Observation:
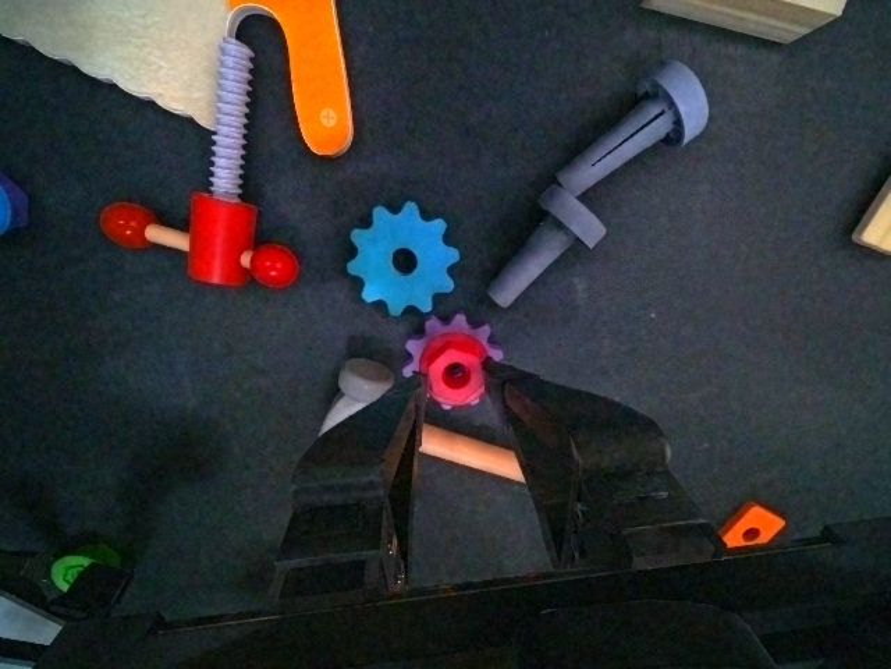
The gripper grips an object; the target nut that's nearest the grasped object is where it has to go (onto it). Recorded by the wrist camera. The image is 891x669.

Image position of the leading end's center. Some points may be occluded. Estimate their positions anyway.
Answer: (454, 365)
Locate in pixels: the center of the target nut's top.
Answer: (455, 375)
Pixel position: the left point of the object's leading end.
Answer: (419, 371)
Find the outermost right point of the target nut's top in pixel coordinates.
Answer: (491, 369)
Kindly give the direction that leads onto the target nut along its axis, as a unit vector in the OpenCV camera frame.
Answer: [-0.04, -0.29, 0.96]
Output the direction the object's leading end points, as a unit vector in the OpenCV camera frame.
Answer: [-0.04, -0.29, 0.96]
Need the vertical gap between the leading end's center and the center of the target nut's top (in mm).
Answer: 0
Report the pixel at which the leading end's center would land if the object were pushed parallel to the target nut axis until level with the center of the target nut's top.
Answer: (454, 365)
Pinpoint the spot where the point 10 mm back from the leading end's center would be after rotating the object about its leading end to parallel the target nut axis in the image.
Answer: (455, 373)
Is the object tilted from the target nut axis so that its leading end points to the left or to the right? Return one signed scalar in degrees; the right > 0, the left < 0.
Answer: -0.2
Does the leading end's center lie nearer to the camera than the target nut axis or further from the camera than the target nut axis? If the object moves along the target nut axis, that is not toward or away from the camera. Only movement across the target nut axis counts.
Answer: Nearer
